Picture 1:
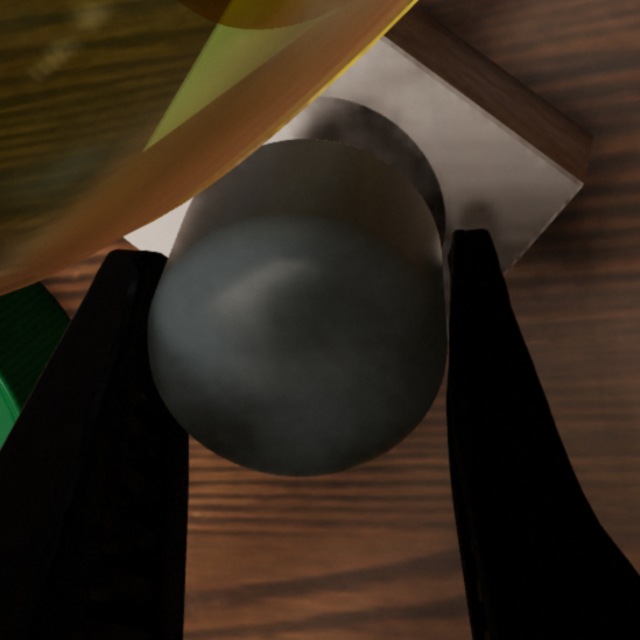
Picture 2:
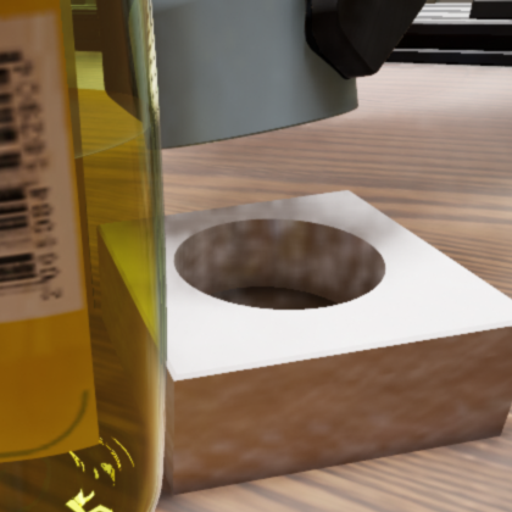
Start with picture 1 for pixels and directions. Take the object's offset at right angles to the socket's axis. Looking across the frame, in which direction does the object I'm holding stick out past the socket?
To the right.

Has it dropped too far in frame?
No

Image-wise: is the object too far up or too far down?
Too far up

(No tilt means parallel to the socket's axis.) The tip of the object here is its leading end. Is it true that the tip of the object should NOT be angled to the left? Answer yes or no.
yes

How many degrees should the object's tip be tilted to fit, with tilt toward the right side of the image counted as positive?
15°

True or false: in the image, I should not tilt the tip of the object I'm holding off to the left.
True

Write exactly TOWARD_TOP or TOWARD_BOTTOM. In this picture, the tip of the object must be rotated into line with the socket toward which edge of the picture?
TOWARD_BOTTOM

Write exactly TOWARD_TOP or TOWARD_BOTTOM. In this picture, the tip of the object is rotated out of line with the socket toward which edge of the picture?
TOWARD_TOP

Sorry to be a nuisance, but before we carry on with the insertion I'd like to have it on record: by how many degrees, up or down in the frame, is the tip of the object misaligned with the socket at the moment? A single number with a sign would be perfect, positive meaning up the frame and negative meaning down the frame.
+4°
